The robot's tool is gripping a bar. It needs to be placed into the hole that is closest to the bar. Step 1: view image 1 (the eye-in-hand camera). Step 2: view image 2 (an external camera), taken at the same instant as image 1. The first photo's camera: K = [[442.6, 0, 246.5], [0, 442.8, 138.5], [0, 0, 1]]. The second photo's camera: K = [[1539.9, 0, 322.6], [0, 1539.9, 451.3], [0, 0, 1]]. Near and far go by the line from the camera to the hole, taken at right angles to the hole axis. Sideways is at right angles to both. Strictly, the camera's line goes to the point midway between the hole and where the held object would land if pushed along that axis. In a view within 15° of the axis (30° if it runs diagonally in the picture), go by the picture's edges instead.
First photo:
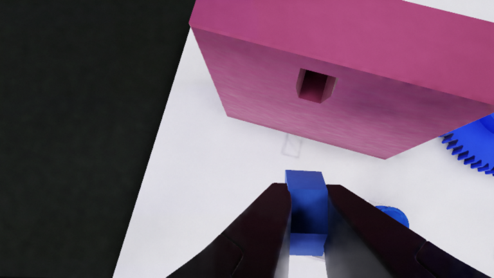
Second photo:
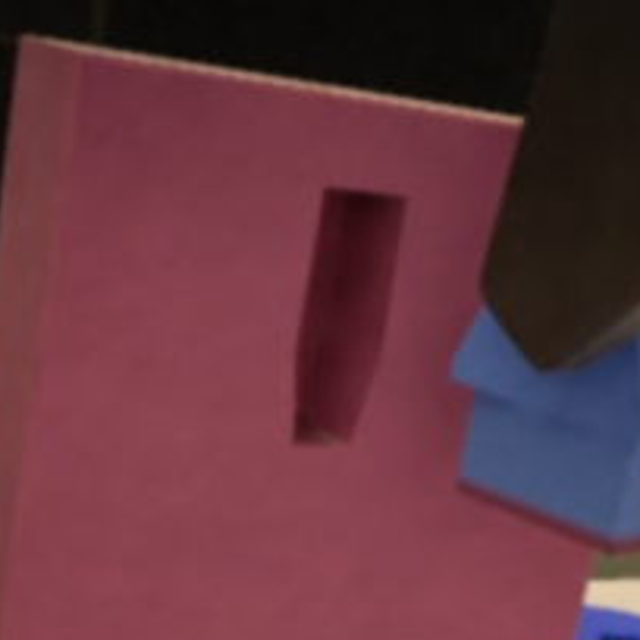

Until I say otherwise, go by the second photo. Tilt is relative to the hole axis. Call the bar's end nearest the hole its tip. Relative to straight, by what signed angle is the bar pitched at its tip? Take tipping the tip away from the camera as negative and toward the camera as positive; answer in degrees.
+14°
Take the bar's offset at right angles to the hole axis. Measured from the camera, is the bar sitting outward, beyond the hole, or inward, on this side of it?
Outward
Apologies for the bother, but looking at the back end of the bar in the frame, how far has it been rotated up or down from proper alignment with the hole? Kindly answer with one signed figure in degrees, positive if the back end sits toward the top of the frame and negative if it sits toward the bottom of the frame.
+6°
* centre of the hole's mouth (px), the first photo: x=314, y=88
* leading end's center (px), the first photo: x=303, y=169
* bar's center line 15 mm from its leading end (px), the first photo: x=303, y=229
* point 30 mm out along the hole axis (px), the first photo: x=285, y=195
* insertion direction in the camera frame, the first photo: [0.28, -0.95, 0.14]
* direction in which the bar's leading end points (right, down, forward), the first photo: [0.02, -0.98, 0.19]
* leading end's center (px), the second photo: x=488, y=349
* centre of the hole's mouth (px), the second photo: x=344, y=321
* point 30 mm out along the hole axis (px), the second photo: x=502, y=403
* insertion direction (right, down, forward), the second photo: [-0.45, -0.31, 0.84]
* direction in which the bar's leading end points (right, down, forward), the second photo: [-0.66, -0.28, 0.70]
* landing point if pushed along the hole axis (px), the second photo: x=372, y=294
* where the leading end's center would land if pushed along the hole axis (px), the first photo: x=325, y=88
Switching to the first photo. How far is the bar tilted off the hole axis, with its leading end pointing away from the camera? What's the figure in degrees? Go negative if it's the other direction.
+1
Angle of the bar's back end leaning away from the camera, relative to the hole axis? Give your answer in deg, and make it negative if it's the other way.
-1
